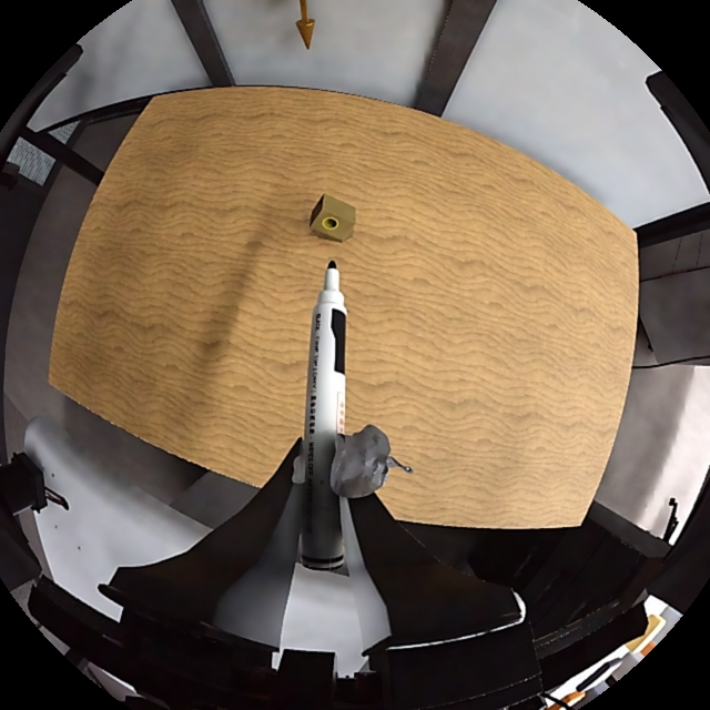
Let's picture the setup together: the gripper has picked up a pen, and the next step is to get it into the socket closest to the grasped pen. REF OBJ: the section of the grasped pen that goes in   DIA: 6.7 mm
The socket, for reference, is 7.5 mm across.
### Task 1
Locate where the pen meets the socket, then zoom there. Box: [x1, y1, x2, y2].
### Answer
[250, 170, 410, 330]
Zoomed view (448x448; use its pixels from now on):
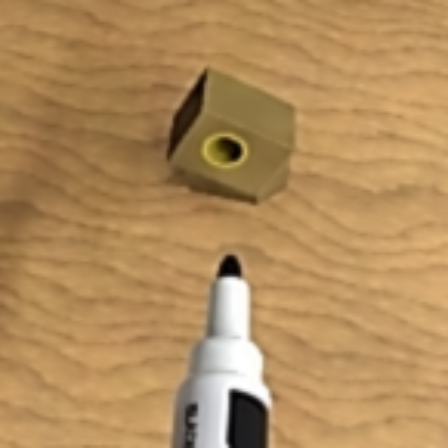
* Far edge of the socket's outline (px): (223, 164)

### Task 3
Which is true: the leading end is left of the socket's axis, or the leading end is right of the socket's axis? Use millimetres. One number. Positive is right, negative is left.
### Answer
2.6

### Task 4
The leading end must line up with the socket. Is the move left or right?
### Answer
Left
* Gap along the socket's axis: 31.2 mm
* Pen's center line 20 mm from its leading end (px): (224, 352)
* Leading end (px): (231, 256)
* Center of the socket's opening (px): (224, 150)

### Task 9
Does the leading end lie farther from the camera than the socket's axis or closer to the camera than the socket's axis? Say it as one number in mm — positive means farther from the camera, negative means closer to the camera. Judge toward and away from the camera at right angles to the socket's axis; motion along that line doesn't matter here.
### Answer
-3.7
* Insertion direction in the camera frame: [0.00, -0.93, 0.38]
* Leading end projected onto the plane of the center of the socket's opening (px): (238, 138)
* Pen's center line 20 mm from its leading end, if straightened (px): (225, 352)

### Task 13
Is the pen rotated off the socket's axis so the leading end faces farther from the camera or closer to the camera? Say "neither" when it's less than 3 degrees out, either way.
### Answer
neither
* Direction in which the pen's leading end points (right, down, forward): [0.01, -0.93, 0.37]
